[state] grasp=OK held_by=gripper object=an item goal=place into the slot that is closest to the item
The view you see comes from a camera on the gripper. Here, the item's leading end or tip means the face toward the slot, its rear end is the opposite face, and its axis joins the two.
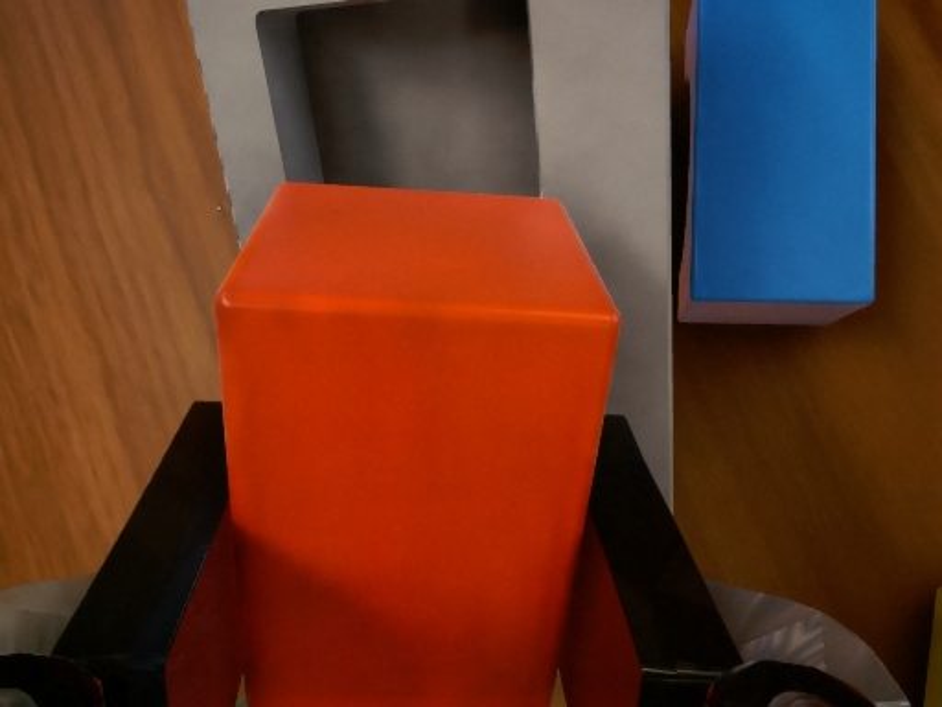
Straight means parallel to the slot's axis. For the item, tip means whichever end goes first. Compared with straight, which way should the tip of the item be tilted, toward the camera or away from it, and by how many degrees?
Away from the camera, 3°

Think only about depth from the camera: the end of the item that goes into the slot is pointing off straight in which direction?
Toward the camera

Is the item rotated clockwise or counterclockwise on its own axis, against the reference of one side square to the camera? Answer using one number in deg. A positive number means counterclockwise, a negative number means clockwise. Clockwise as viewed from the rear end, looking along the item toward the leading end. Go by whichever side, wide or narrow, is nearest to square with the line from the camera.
-1

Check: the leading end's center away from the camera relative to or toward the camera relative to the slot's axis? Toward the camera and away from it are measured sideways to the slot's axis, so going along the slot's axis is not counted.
away

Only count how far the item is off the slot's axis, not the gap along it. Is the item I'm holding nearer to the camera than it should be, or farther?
It's farther than it should be.

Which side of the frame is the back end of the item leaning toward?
Right

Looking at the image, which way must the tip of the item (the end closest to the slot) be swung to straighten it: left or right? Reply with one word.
right

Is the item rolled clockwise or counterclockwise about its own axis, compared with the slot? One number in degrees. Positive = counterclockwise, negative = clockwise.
-10

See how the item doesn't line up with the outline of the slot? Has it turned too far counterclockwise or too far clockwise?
clockwise

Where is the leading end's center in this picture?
(410, 432)

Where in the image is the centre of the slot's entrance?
(423, 265)

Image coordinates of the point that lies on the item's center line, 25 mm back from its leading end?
(405, 581)

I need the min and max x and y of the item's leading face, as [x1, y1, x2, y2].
[278, 178, 563, 618]

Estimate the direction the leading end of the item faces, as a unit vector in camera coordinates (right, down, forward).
[-0.05, -0.46, 0.89]

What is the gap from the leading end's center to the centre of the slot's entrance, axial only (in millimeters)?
10 mm

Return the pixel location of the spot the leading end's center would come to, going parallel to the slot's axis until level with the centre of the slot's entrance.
(419, 396)

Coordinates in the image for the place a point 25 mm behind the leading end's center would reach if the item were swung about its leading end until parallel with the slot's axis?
(377, 565)

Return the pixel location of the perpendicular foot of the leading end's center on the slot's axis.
(414, 291)
